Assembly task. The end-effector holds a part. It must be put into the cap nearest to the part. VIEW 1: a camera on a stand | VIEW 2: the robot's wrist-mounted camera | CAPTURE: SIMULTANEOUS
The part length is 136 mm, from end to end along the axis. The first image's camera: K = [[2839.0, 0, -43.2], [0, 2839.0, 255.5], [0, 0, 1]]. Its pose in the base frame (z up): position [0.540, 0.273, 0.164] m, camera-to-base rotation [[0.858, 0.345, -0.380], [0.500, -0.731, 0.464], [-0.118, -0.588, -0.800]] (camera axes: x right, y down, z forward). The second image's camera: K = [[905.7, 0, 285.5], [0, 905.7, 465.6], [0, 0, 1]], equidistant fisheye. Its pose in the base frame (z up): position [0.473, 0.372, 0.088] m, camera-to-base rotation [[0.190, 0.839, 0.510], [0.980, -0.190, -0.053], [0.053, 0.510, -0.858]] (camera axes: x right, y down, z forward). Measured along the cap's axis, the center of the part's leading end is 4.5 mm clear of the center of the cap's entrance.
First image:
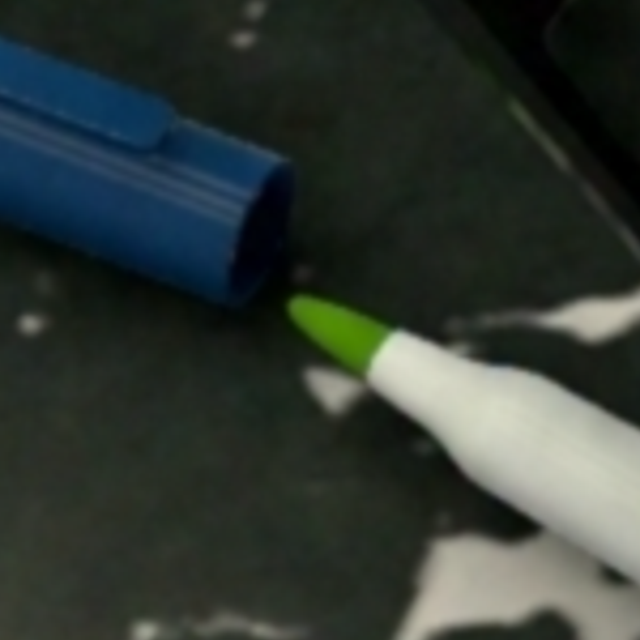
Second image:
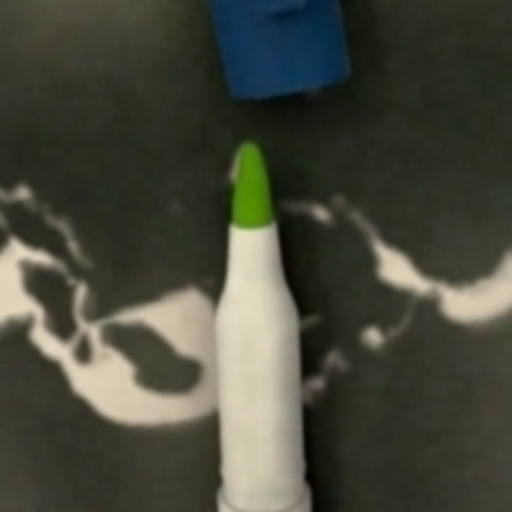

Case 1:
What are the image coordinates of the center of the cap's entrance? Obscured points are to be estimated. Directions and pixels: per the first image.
(261, 234)
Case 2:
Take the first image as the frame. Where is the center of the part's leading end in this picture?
(290, 302)
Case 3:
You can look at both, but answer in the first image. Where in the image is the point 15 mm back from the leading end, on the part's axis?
(479, 412)
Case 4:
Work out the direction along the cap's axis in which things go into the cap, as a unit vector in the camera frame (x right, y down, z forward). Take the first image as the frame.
[-0.86, -0.35, 0.38]
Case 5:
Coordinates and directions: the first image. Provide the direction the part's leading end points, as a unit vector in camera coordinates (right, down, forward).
[-0.76, -0.47, 0.45]
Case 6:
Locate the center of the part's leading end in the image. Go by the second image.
(250, 143)
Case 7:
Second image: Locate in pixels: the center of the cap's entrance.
(290, 84)
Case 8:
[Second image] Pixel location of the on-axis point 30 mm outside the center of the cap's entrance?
(346, 379)
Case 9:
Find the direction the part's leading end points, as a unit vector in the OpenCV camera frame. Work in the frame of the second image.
[-0.02, -0.86, -0.52]
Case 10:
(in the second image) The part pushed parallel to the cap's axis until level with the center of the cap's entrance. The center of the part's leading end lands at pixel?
(239, 95)
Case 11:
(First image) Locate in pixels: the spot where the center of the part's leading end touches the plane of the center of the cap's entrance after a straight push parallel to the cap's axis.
(230, 279)
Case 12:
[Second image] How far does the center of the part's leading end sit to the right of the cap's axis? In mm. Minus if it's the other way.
-5
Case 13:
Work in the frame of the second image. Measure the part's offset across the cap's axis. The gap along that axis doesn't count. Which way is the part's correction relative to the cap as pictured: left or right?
Right
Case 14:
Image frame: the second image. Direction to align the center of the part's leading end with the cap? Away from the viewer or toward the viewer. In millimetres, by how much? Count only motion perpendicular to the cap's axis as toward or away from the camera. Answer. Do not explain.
1 mm away
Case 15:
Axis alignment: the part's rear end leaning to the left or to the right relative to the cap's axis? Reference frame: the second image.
left
